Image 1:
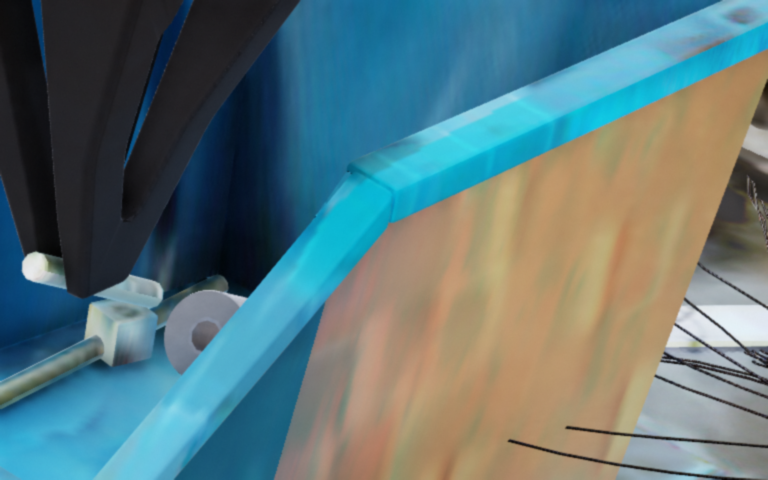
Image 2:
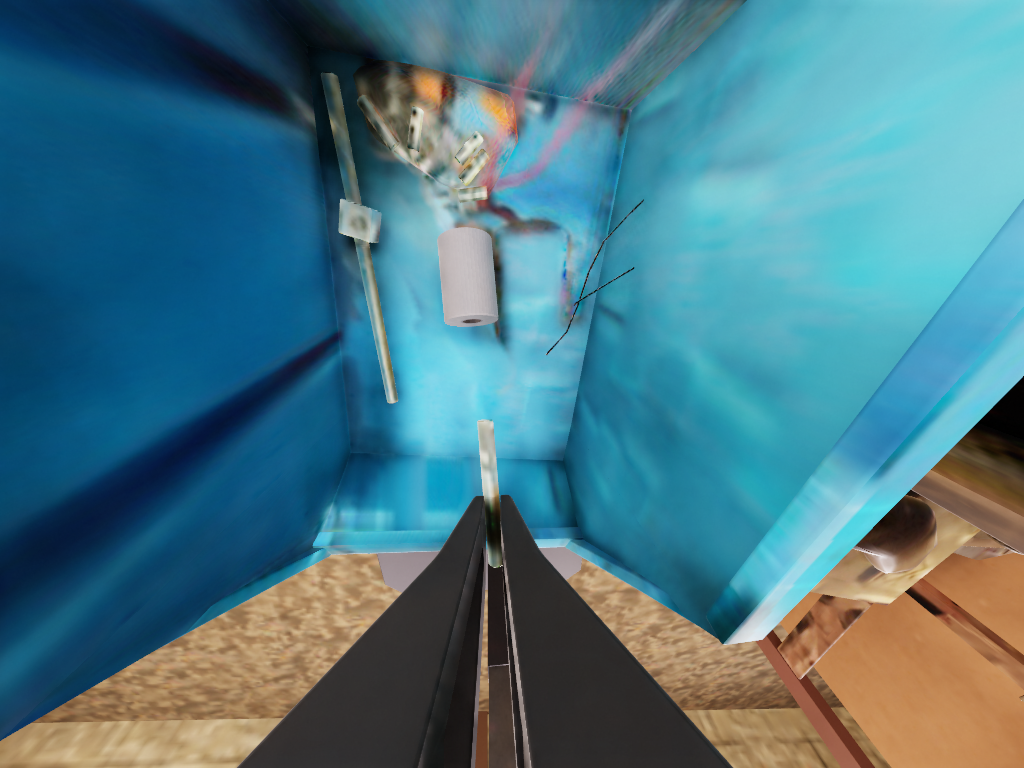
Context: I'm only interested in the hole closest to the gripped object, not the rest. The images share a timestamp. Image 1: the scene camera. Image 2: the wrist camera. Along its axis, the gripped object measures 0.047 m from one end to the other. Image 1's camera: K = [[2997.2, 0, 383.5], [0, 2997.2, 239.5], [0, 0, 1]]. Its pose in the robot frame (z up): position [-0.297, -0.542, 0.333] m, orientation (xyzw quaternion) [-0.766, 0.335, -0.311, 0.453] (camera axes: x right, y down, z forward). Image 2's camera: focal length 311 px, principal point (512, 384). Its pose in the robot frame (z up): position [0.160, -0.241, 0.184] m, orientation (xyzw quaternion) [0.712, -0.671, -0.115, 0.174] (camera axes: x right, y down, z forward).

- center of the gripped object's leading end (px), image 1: (151, 294)
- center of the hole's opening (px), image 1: (206, 336)
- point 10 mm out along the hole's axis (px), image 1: (184, 332)
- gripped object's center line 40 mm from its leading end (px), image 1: (52, 270)
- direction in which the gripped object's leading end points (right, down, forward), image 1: [0.36, 0.12, 0.93]
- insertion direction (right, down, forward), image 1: [0.36, 0.11, 0.93]
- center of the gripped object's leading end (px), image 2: (485, 419)
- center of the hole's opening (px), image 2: (471, 321)
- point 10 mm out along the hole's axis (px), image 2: (474, 350)
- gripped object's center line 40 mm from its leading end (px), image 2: (494, 542)
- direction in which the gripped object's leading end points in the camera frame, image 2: [-0.08, -1.00, 0.01]
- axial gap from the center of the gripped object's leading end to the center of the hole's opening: 33.7 mm
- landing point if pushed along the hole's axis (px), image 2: (476, 316)
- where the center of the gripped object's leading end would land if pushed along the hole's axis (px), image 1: (225, 310)

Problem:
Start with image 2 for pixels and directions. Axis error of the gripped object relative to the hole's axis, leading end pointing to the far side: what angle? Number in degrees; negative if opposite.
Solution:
0.3

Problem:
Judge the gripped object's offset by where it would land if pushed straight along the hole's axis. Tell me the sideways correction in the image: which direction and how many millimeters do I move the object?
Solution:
Left, 1.5 mm

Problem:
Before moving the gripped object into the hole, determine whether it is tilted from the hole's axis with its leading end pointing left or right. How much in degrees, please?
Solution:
right, 0.4°

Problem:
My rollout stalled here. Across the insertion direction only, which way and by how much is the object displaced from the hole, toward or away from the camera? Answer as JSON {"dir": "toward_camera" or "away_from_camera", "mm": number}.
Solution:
{"dir": "toward_camera", "mm": 6.2}

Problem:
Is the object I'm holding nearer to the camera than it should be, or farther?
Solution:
It's nearer than it should be.

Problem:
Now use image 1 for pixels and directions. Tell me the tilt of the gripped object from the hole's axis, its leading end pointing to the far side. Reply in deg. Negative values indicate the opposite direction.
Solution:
-0.4
